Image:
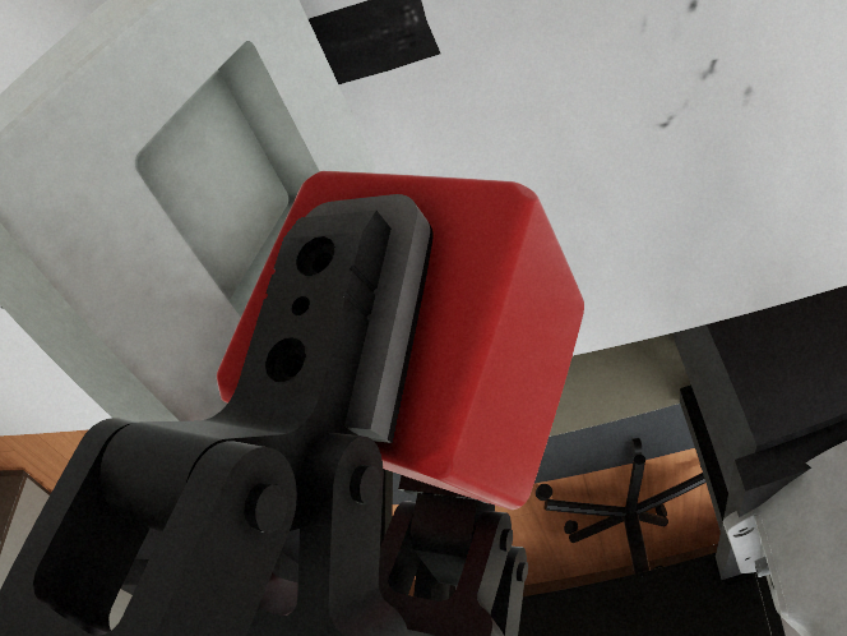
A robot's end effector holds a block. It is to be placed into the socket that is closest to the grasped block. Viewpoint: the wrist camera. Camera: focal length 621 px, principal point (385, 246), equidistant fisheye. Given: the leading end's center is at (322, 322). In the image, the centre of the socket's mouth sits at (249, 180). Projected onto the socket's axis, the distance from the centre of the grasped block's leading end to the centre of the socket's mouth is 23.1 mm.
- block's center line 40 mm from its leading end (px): (495, 361)
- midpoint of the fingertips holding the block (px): (428, 307)
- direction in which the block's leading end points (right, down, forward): [-0.83, -0.11, 0.55]
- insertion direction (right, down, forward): [-0.88, 0.05, 0.46]
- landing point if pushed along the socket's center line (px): (240, 321)
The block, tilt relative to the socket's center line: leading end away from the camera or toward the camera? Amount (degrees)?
away, 6°
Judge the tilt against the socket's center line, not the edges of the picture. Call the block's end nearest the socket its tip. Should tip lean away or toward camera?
toward
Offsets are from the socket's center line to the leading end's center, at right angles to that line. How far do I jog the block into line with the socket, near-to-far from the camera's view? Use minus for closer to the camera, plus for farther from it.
+6.6 mm
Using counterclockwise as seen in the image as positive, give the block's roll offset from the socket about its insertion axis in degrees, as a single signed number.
17
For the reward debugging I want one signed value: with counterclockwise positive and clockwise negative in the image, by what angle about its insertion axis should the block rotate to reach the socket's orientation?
-17°
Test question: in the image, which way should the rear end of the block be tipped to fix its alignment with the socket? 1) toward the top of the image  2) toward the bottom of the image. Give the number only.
1
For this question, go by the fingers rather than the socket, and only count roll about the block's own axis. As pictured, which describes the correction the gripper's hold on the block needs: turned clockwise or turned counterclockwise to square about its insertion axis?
It needs to be turned clockwise.
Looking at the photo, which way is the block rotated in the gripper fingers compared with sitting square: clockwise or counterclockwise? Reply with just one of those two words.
counterclockwise
